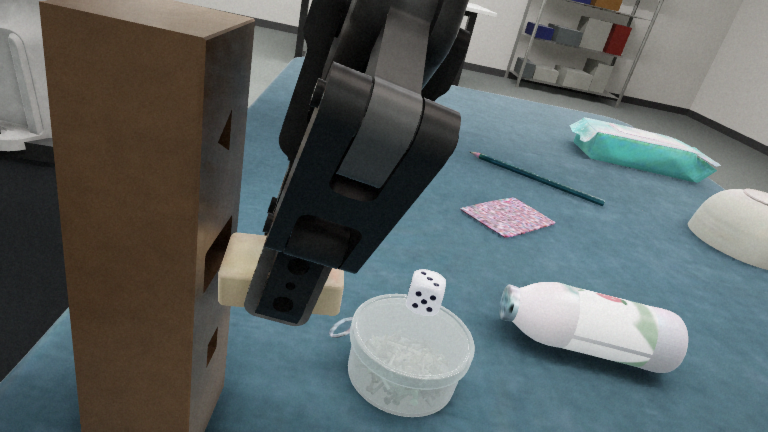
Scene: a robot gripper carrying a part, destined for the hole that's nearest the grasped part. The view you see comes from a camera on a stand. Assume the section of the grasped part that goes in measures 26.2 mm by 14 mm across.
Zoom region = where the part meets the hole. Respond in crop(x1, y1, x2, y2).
crop(140, 170, 340, 370)
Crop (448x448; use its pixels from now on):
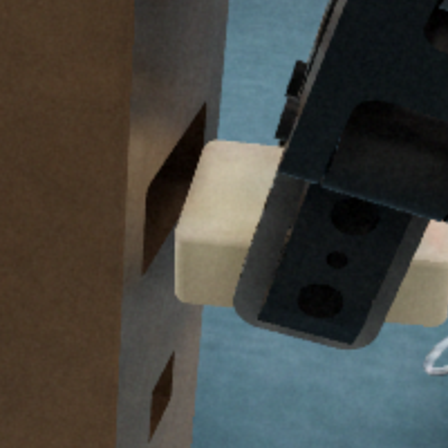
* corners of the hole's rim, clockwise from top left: (207, 98), (200, 181), (141, 279), (146, 187)
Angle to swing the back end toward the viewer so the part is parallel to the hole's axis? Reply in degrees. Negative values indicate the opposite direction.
2
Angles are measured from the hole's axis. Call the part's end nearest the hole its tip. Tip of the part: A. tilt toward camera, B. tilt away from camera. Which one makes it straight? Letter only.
B
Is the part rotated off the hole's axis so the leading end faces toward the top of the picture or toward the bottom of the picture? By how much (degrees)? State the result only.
5° down
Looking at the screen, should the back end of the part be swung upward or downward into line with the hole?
downward
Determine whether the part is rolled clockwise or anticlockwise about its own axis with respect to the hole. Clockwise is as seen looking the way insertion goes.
anticlockwise
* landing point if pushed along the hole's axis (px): (172, 212)
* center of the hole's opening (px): (176, 184)
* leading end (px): (187, 215)
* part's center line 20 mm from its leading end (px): (312, 228)
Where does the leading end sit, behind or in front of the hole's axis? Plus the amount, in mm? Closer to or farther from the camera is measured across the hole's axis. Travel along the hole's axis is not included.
2.0 mm behind
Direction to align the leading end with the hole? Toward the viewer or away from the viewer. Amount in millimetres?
2.0 mm toward
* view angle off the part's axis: 79°
